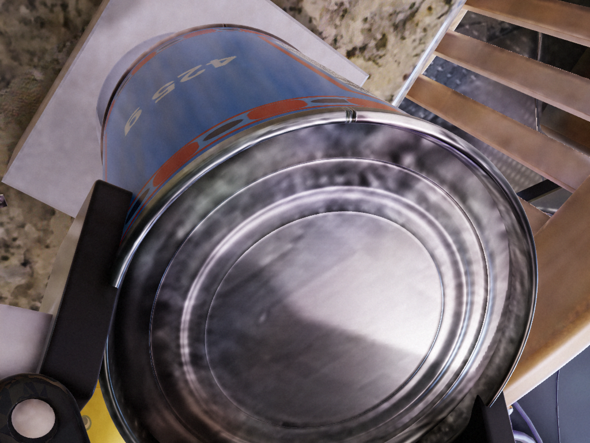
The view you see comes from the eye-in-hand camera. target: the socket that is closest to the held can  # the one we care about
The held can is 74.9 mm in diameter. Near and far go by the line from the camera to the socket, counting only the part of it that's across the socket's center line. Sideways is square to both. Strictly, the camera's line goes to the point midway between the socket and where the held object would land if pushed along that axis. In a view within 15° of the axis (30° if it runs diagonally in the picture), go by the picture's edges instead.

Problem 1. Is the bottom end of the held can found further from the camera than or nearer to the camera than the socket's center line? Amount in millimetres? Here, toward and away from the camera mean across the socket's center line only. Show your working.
Leading end at [224, 146], socket at [188, 122]
Gap along the axis ≈ 80.5 mm
Pushed straight in, it lands at [193, 91]
Its miss has a component of 26.5 px nearer to the camera
Scale that way ≈ 2.32 px/mm
Offset = 26.5 / 2.32 = 11.4 mm
=> Nearer, 11.4 mm

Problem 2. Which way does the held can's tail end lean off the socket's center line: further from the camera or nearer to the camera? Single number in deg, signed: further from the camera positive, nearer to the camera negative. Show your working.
Leading end at [224, 146]
50 mm back along its center line: [257, 203]
If it were straight, that would be at [257, 205]
The difference has a component of 2.5 px nearer to the camera
At about 3.67 px/mm, that's 2.5 / 3.67 = 0.7 mm
Its tail end leans asin(0.7 / 50) = 1° that way, so its leading end points further from the camera
=> -1
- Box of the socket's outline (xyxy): [95, 31, 274, 205]
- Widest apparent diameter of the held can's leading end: 239 px
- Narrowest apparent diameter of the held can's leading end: 228 px
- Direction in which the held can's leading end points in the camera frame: [-0.26, -0.38, 0.89]
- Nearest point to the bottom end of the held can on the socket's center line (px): [217, 187]
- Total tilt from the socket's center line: 1°
